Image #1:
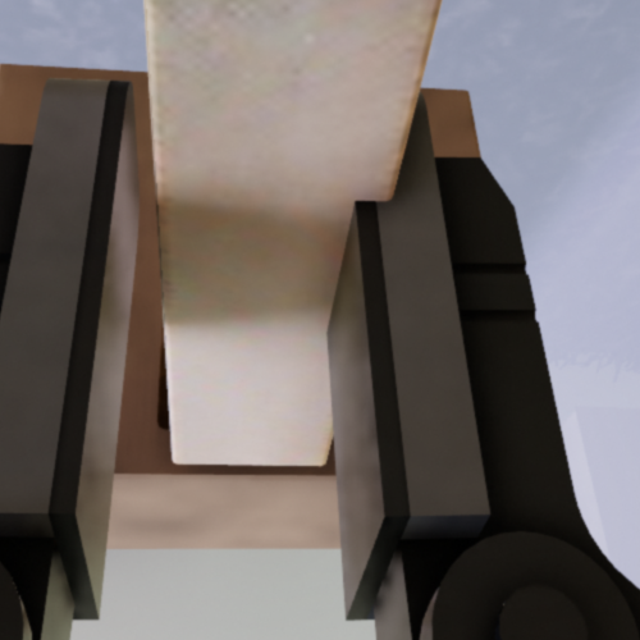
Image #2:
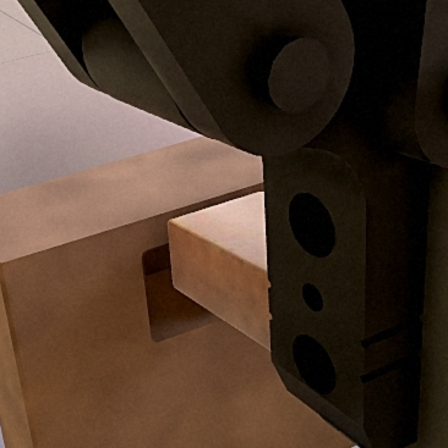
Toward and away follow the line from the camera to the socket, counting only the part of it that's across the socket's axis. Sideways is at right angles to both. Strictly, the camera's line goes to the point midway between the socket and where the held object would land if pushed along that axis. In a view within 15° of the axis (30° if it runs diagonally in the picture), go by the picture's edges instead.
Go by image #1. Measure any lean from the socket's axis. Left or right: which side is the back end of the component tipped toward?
Left
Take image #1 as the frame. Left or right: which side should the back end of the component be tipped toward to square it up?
Right
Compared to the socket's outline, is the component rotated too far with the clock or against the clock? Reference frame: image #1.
with
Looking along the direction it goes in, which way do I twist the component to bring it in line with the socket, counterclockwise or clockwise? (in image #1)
Twist it 1.5° counterclockwise.
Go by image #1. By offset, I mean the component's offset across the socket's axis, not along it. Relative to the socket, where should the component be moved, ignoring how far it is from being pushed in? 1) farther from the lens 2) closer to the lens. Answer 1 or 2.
1
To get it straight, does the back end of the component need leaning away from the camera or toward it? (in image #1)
Away from the camera
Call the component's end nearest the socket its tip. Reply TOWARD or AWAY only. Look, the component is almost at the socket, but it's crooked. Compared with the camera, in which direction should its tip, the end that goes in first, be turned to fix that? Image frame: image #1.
TOWARD
